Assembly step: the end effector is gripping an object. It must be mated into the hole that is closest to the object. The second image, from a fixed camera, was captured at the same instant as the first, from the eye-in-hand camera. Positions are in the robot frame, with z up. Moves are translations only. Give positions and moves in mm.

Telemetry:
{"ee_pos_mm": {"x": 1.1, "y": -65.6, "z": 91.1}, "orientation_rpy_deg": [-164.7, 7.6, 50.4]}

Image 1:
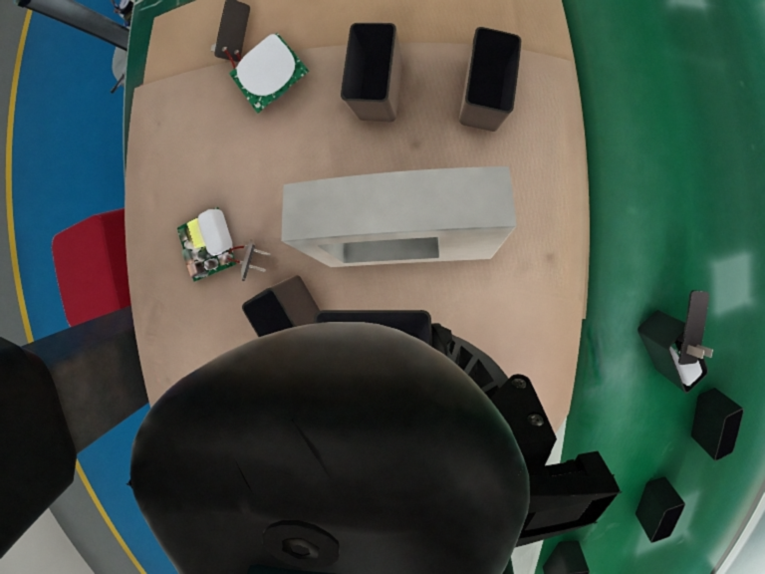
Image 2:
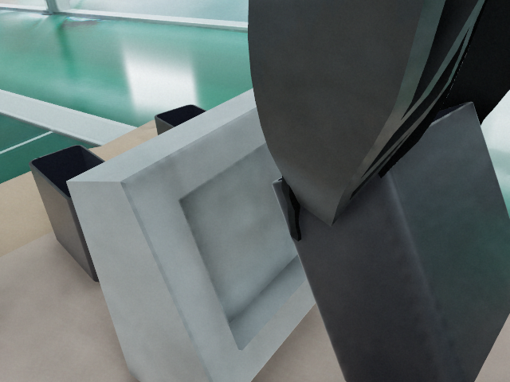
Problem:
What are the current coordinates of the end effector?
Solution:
{"x": 1.1, "y": -65.6, "z": 91.1}
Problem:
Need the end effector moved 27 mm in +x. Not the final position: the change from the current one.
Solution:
{"x": 27.0, "y": 0.0, "z": 0.0}
